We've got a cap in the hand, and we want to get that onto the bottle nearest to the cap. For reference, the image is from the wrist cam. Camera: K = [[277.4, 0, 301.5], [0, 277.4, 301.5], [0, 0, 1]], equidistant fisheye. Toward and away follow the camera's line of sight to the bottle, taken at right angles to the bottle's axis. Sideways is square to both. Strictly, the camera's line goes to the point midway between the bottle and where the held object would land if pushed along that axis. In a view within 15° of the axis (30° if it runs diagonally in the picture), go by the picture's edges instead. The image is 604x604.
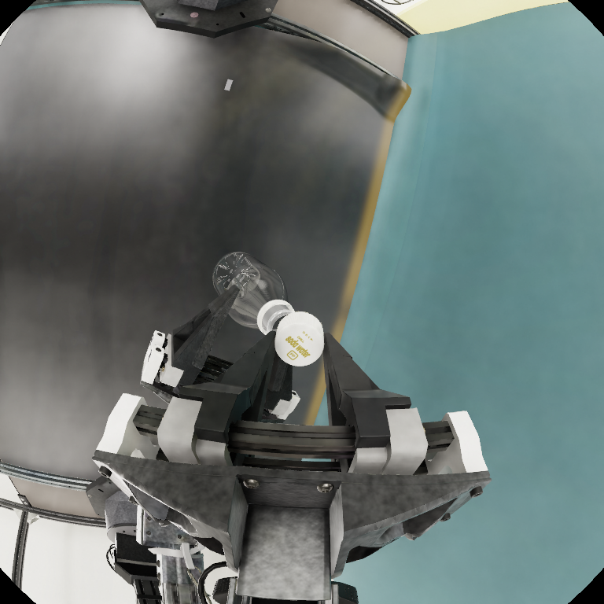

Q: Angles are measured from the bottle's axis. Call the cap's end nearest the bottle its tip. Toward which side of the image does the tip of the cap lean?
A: Right

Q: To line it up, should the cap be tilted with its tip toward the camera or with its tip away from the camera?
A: Tilt it 17.0° with its tip toward the camera.

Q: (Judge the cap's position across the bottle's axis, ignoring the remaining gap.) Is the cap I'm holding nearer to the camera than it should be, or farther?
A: It's nearer than it should be.

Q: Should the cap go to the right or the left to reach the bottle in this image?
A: The left

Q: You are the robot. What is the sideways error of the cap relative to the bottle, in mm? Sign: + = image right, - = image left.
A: +5.0 mm

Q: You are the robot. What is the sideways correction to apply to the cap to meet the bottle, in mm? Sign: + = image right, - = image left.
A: -5.0 mm
